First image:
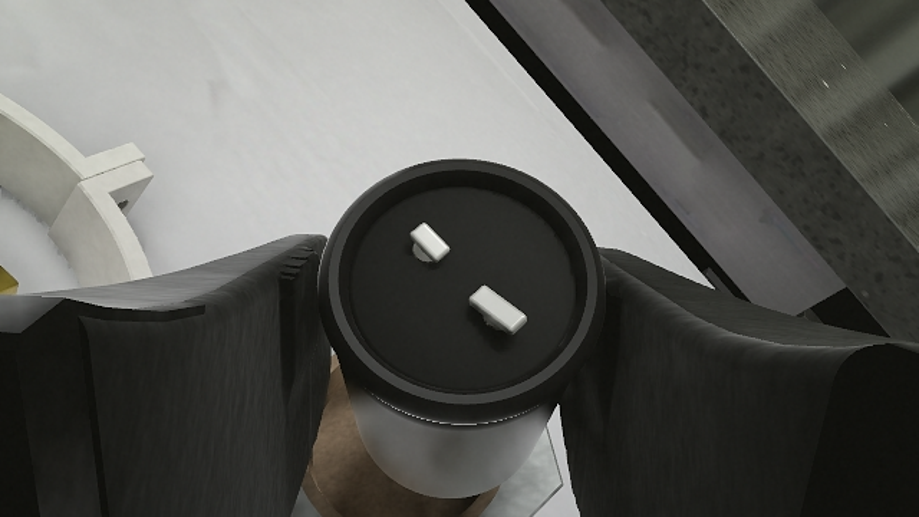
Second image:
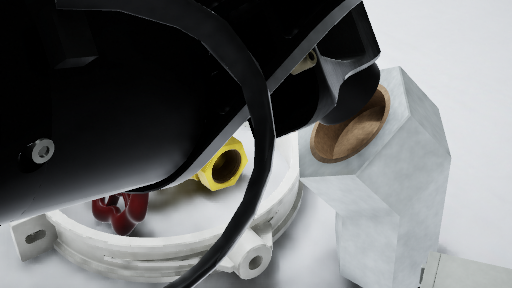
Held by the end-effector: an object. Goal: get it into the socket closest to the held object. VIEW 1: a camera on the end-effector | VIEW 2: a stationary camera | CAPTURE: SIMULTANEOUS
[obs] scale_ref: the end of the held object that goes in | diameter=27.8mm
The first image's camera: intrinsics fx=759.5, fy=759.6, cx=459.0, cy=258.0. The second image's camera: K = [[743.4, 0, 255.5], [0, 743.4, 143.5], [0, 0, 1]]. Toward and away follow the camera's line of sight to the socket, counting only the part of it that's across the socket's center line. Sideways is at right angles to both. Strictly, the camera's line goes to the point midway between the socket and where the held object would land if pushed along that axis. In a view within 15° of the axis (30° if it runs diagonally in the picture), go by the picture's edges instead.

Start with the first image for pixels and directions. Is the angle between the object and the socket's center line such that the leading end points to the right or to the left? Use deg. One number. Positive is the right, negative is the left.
1
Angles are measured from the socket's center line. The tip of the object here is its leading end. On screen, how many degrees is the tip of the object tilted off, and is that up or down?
2°, down
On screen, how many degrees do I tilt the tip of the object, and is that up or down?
2°, up
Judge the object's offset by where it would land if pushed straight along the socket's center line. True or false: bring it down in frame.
True
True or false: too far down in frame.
False
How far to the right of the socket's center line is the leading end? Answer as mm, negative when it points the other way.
6.9
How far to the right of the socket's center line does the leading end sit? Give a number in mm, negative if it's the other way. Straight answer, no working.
6.9
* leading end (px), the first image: [449, 404]
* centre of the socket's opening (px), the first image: [402, 432]
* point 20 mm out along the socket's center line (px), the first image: [402, 399]
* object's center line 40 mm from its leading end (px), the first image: [461, 291]
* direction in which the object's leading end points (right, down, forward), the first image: [-0.04, 0.46, 0.89]
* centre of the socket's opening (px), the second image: [348, 122]
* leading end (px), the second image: [348, 94]
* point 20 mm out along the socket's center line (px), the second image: [313, 88]
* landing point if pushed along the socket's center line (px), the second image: [365, 111]
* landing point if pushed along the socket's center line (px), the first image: [446, 420]
